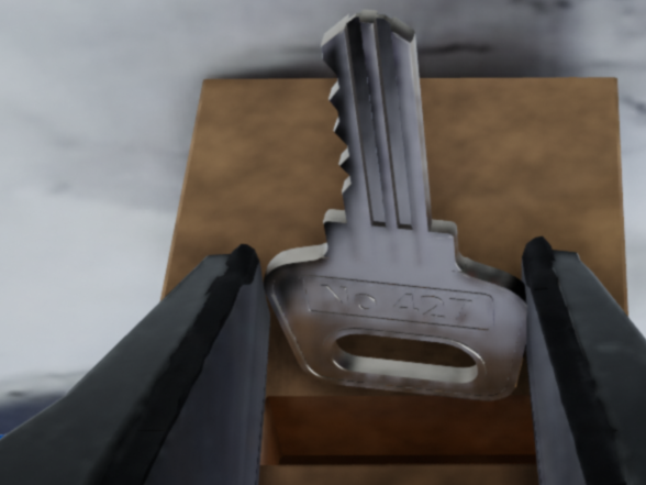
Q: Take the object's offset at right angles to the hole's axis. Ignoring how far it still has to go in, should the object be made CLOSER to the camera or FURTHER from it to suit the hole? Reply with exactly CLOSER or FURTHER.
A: CLOSER

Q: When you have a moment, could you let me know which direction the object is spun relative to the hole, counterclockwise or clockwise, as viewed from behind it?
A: Clockwise

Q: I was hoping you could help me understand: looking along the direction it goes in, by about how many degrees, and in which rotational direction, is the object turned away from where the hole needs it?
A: 8° clockwise

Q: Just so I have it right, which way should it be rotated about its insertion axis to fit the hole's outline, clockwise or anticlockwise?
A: Anticlockwise

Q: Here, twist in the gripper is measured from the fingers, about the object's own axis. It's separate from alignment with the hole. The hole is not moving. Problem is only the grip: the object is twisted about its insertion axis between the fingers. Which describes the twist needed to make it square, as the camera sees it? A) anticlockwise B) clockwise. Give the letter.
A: A

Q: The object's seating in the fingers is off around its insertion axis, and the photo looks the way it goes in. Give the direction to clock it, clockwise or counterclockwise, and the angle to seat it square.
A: counterclockwise, 11°

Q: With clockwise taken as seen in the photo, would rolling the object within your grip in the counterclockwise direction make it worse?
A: No
